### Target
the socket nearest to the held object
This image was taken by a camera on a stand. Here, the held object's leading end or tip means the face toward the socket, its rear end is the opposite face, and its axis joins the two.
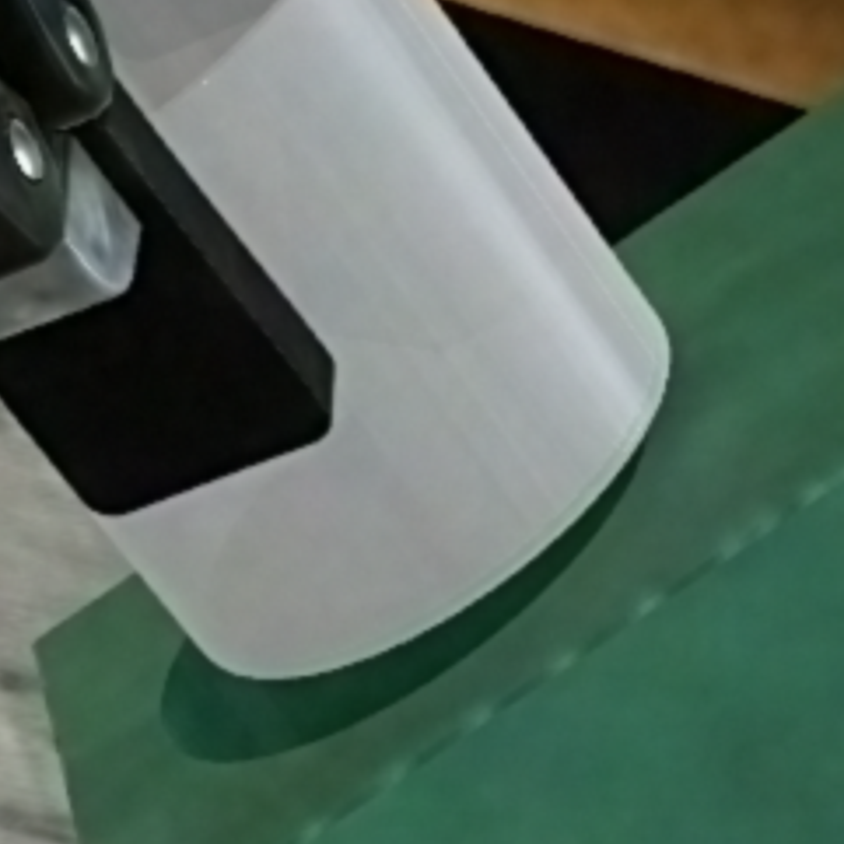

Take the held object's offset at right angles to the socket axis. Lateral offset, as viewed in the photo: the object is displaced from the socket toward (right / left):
Right

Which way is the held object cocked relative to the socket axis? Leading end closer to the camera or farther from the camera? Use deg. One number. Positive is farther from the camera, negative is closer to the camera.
2

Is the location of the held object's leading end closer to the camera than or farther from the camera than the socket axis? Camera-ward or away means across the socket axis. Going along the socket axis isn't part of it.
Farther

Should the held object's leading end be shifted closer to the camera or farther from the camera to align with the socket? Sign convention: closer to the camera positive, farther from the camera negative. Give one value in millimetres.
2.2

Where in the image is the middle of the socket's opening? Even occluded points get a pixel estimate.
(401, 564)

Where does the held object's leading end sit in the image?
(437, 494)

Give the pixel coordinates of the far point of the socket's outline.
(338, 477)

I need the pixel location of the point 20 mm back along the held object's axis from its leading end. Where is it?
(300, 309)

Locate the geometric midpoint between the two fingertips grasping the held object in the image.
(245, 235)

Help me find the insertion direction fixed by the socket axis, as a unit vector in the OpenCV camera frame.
[0.57, 0.74, 0.35]

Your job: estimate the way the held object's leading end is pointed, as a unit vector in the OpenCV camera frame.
[0.56, 0.74, 0.37]

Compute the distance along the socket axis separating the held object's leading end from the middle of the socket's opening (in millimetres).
2.1

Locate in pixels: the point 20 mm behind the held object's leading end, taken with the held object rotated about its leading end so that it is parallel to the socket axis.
(298, 308)

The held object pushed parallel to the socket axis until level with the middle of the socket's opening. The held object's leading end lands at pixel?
(451, 514)

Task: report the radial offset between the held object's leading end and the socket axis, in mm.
6.0
